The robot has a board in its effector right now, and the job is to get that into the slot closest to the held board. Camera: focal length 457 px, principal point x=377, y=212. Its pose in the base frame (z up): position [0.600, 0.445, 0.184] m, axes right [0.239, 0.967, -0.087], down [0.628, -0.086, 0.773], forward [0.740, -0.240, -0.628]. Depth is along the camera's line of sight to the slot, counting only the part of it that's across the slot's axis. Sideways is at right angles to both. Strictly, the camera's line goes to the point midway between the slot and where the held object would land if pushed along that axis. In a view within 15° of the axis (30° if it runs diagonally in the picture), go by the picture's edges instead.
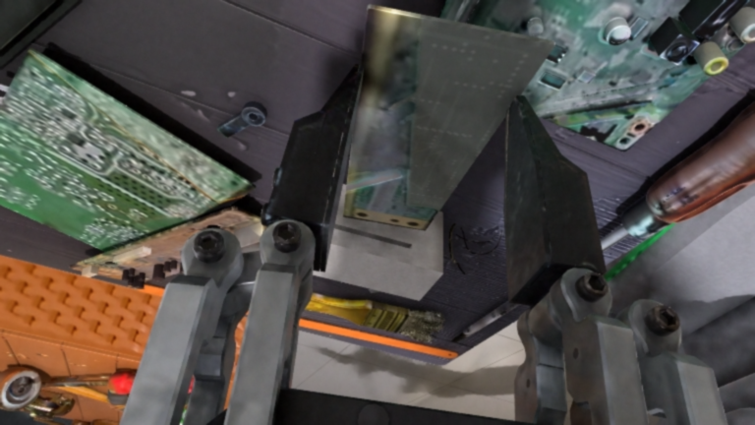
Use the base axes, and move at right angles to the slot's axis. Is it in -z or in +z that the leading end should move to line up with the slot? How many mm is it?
0.1 mm -z
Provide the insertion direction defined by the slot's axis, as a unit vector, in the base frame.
[0.85, -0.53, 0.00]
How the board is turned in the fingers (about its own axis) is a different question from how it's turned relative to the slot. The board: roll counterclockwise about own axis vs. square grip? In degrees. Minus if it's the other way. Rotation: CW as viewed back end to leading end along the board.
+1
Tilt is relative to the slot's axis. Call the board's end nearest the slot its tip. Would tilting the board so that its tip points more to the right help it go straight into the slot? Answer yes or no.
no
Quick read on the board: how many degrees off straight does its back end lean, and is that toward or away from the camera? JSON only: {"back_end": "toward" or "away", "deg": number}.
{"back_end": "toward", "deg": 21}
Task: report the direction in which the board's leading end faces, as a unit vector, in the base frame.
[0.88, -0.36, -0.32]
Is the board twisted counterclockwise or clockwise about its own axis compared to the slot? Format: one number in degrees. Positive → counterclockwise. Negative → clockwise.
+1
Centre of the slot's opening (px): x=373, y=236
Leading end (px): x=384, y=223
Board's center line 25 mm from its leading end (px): x=390, y=207
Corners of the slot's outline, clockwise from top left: x=332, y=223, x=412, y=244, x=412, y=249, x=331, y=227
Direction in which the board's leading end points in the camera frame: [-0.11, 0.33, 0.94]
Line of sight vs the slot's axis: 38 degrees
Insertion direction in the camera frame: [-0.31, 0.58, 0.75]
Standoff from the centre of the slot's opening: 14.4 mm
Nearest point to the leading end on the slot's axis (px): x=381, y=222
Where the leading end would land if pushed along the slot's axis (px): x=376, y=237
